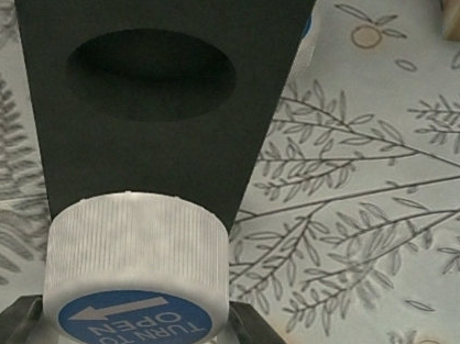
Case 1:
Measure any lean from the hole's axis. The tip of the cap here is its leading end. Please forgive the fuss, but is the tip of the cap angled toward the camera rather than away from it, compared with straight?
No

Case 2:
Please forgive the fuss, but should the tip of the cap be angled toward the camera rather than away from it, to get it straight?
Yes

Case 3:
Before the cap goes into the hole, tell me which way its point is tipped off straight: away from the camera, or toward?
Away
